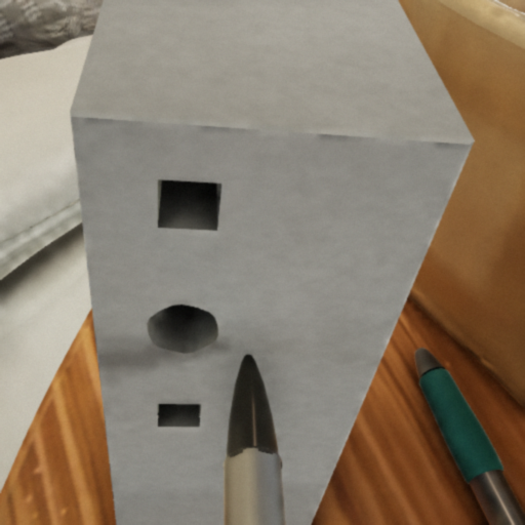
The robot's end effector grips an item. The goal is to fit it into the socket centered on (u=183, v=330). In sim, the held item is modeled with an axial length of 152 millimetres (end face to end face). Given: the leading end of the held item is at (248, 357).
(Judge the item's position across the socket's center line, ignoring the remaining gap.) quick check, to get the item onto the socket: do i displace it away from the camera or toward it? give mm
toward the camera, 3.2 mm
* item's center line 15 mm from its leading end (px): (251, 440)
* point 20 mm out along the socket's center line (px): (178, 442)
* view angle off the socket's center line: 51.1°
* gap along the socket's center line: 3.3 mm
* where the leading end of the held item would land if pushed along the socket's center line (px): (247, 341)
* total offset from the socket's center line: 11.0 mm
